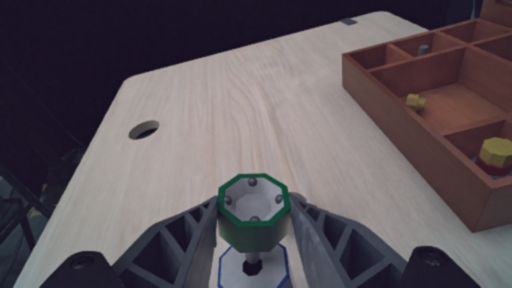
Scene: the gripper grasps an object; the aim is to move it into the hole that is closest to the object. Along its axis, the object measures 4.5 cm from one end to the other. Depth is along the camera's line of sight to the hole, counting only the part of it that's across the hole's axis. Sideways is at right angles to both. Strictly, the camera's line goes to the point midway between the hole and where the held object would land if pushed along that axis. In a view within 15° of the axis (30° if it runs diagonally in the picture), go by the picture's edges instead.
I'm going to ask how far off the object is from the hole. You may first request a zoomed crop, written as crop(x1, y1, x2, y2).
crop(190, 188, 290, 288)
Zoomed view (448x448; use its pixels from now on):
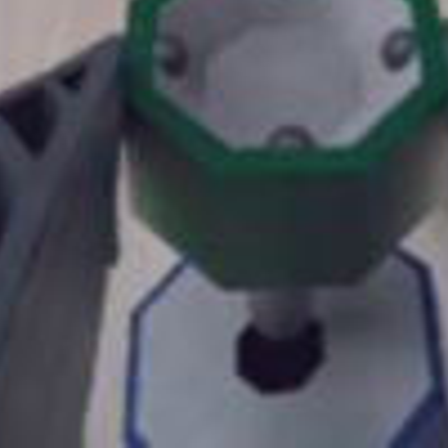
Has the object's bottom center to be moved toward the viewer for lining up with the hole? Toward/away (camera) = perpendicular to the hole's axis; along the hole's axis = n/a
Yes
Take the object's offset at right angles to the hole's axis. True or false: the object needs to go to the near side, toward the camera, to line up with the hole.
True
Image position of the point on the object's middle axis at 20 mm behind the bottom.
[282, 208]
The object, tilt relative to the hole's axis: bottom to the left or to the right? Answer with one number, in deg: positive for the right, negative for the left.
-13.3
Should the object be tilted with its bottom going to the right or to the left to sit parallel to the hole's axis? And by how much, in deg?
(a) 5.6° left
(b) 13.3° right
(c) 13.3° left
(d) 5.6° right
b
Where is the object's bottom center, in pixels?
[279, 319]
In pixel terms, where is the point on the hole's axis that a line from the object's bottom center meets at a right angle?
[277, 343]
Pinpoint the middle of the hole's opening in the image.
[280, 348]
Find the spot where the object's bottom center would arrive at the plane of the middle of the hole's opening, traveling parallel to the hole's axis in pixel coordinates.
[281, 324]
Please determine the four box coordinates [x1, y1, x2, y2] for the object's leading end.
[251, 293, 308, 345]
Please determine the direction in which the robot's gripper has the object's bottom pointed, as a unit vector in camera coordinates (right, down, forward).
[-0.02, 0.81, 0.58]
